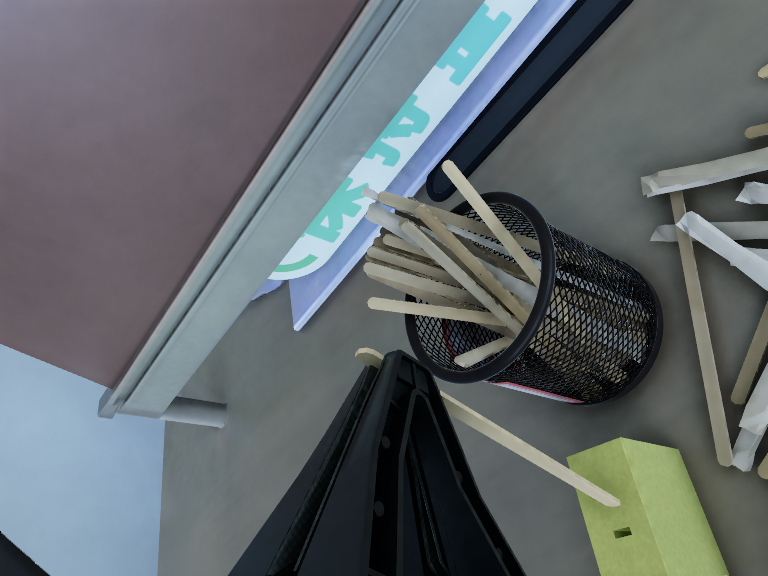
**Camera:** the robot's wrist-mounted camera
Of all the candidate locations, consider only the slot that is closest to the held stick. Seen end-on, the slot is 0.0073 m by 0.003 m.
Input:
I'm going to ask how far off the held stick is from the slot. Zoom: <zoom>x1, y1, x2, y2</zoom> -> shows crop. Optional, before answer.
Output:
<zoom>560, 450, 670, 560</zoom>
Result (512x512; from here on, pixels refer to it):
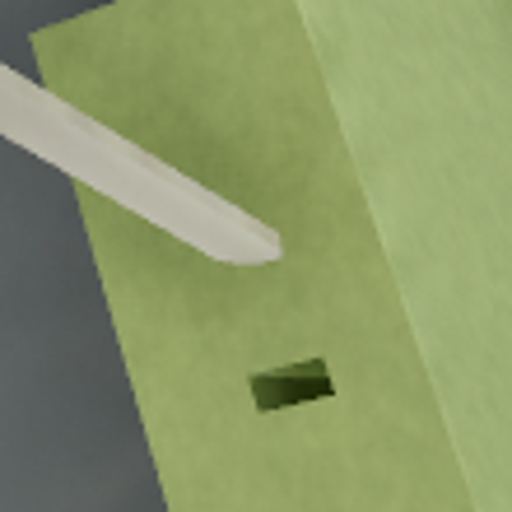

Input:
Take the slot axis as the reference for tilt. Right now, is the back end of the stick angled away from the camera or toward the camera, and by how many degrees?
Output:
Toward the camera, 5 degrees

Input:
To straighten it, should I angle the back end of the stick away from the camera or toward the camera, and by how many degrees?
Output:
Away from the camera, 5 degrees

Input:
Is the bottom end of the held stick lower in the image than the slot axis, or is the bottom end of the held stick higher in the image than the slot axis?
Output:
higher

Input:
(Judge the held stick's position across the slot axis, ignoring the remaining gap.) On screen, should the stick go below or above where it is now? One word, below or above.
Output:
below

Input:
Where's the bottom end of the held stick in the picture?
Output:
(260, 254)

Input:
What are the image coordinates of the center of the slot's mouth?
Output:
(290, 385)

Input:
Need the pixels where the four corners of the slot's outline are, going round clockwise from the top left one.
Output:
(247, 375), (322, 356), (335, 394), (258, 413)

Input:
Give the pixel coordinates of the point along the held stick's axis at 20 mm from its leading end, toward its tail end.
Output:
(142, 183)

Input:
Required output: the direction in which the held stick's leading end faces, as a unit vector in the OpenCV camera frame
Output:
[0.69, 0.49, 0.53]

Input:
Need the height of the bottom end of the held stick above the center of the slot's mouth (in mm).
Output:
5

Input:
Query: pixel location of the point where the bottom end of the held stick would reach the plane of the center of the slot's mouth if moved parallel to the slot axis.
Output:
(294, 257)

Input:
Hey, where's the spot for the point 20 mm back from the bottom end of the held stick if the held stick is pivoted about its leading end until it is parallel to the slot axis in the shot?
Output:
(122, 242)

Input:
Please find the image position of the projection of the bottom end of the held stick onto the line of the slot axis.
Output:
(256, 384)
